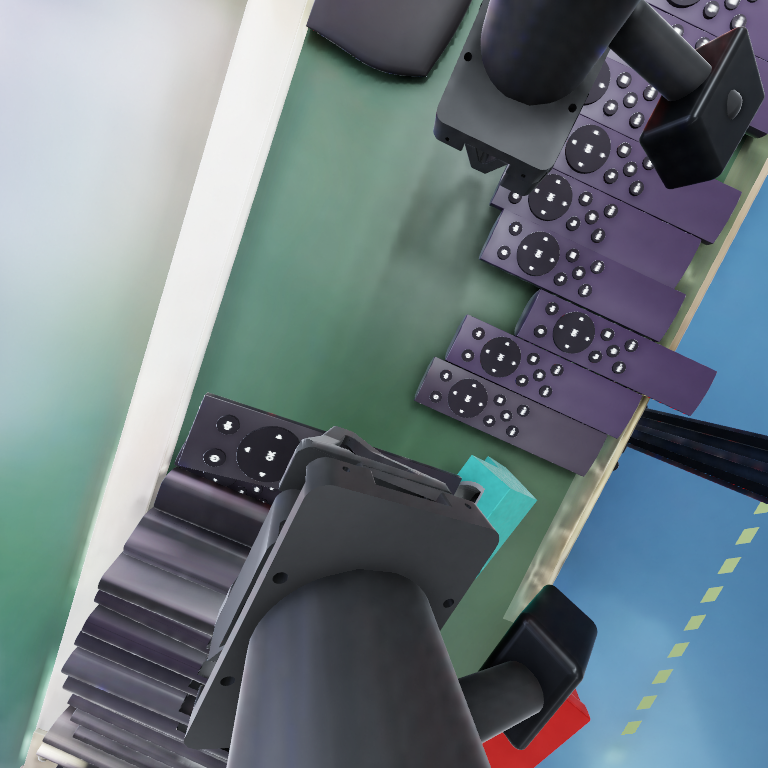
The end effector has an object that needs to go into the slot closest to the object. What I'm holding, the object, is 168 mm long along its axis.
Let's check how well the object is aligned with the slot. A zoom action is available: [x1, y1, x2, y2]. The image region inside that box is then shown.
[180, 320, 540, 680]
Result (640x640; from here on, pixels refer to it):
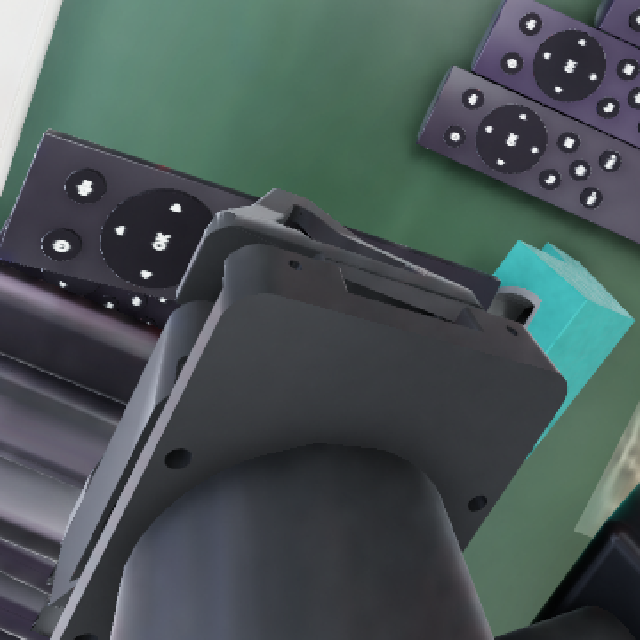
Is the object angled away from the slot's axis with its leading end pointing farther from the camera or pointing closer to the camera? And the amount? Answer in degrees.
Closer, 15.6°
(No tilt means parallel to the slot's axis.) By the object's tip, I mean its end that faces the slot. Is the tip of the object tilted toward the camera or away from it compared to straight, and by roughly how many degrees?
Toward the camera, 15.6°
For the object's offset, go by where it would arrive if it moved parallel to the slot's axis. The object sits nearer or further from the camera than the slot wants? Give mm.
Further, 4.4 mm.
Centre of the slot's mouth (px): [488, 335]
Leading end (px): [469, 315]
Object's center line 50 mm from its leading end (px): [365, 285]
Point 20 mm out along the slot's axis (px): [459, 327]
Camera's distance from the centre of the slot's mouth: 23.9 cm
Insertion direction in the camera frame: [0.71, 0.41, 0.58]
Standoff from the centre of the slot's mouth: 9.3 mm
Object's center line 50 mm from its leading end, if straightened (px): [386, 289]
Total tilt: 15.6°
